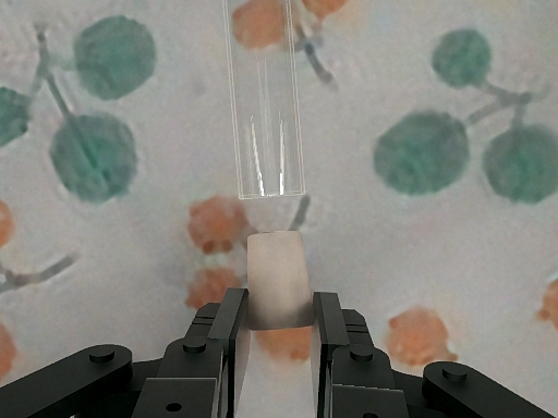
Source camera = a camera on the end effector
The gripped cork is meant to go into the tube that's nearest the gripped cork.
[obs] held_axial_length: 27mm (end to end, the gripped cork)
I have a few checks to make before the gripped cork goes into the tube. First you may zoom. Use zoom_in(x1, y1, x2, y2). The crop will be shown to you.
zoom_in(160, 150, 390, 380)
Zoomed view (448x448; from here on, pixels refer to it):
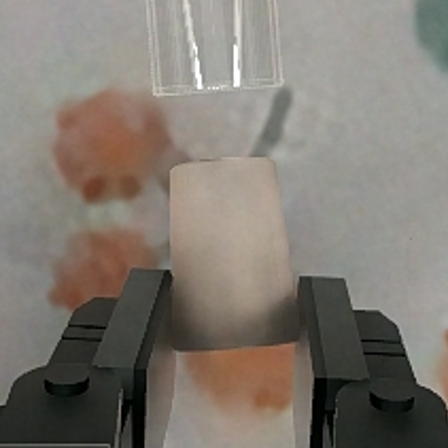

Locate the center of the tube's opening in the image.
(218, 90)

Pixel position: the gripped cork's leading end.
(222, 164)

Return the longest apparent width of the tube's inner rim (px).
114 px

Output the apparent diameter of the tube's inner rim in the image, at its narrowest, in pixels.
1 px

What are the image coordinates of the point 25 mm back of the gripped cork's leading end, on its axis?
(235, 332)

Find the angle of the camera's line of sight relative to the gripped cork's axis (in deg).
83°

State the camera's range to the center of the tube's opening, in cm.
15.4 cm

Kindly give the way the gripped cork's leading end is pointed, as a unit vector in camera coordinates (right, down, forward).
[-0.08, -0.98, 0.16]

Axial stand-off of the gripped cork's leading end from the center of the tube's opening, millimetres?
11.1 mm

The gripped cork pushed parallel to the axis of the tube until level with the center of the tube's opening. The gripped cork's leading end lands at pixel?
(216, 91)

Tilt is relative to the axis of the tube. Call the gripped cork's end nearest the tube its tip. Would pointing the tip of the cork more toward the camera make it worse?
No

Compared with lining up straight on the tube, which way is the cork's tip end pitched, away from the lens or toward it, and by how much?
Away from the lens, 11°

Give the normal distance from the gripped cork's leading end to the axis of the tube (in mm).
1.6 mm
